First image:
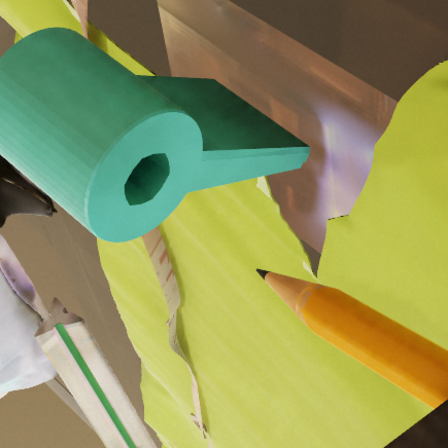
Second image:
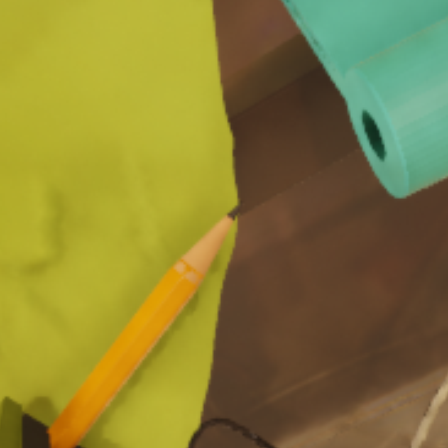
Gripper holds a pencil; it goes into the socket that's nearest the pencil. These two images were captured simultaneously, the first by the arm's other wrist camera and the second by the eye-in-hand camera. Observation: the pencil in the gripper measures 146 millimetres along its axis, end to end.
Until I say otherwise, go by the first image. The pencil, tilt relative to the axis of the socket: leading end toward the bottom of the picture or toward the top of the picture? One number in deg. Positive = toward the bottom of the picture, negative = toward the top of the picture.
5

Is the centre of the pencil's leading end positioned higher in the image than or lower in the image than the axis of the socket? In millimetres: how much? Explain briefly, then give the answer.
Leading end at [257, 269], socket at [147, 179]
Gap along the axis ≈ 27.1 mm
Pushed straight in, it lands at [145, 181]
Its miss has a component of 2.3 px toward the bottom of the picture
Scale that way ≈ 5.85 px/mm
Offset = 2.3 / 5.85 = 0.4 mm
Final answer: 0.4 mm lower

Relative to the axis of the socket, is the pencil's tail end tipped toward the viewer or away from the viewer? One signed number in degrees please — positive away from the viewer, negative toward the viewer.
-27
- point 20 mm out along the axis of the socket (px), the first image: [228, 243]
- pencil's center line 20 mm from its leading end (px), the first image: [329, 313]
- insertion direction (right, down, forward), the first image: [-0.71, -0.59, 0.39]
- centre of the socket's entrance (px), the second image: [373, 135]
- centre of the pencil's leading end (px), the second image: [242, 202]
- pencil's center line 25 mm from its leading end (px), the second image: [165, 303]
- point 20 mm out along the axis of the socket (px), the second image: [275, 185]
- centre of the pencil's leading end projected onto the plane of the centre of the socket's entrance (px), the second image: [374, 135]
